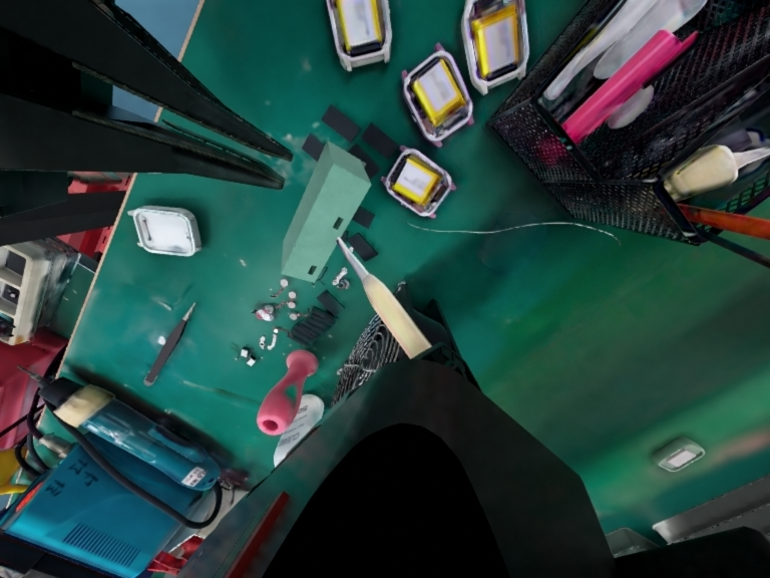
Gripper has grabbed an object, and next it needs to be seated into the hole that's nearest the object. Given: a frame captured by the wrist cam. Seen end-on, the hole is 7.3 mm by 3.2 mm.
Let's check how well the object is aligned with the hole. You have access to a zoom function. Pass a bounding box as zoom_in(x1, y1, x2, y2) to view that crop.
zoom_in(270, 190, 380, 300)
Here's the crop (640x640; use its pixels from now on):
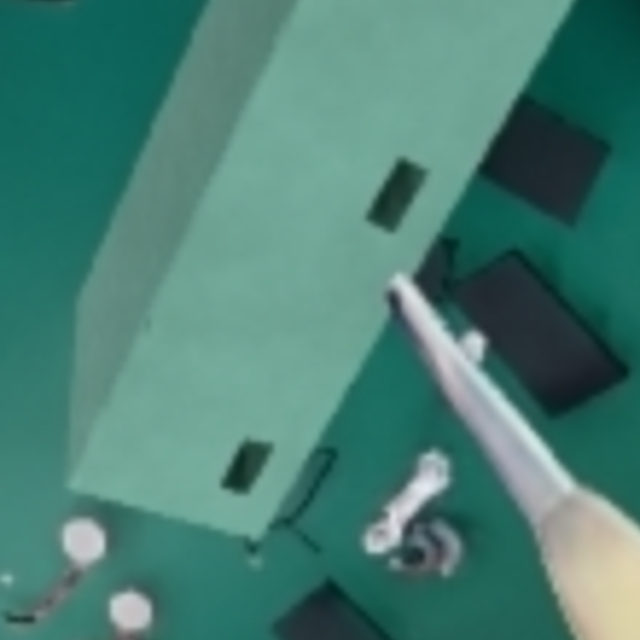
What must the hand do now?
Swing the object's rear end 19.4° left and 11.7° towards the camera, pivoting on its leading end. Roll it 7.0° counterclockwise, as seen from its rear end. Shift the object 2 mm right and 6 mm towards the camera. Then slide it straight in.
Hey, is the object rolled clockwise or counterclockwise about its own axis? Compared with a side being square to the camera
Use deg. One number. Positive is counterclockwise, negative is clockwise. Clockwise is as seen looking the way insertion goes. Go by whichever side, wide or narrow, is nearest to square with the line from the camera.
28.0
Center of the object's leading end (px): [393, 285]
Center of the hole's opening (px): [396, 195]
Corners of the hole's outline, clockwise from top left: [398, 156], [430, 170], [394, 233], [363, 220]
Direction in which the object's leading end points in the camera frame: [-0.54, -0.71, 0.44]
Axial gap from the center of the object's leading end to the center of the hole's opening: 5 mm
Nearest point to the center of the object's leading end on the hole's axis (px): [401, 222]
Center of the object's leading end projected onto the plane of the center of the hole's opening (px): [388, 257]
